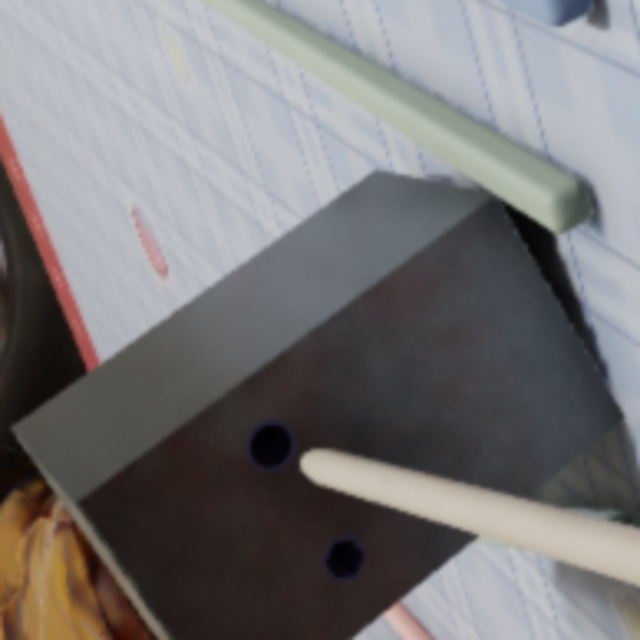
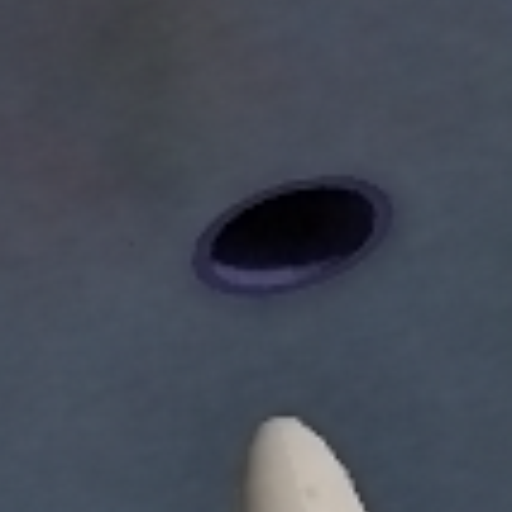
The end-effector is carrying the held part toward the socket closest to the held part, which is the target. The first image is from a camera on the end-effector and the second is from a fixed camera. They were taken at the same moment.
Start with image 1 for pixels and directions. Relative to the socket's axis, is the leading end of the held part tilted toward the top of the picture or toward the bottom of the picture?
down
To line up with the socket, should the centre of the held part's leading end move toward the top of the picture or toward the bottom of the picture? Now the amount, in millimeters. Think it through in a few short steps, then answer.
Leading end at [304, 460], socket at [271, 445]
Gap along the axis ≈ 6.0 mm
Pushed straight in, it lands at [291, 452]
Its miss has a component of 8.3 px toward the bottom of the picture
Scale that way ≈ 6.68 px/mm
Offset = 8.3 / 6.68 = 1.2 mm
Answer: up, 1.2 mm
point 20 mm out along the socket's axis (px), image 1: [315, 477]
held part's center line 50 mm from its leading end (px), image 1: [514, 521]
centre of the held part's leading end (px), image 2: [273, 418]
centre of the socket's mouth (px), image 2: [292, 236]
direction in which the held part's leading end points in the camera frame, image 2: [-0.22, -0.91, 0.35]
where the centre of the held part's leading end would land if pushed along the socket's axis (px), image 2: [230, 286]
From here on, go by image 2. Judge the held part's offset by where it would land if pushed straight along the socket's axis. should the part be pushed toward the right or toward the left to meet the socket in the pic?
toward the right
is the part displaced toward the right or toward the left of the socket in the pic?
toward the left
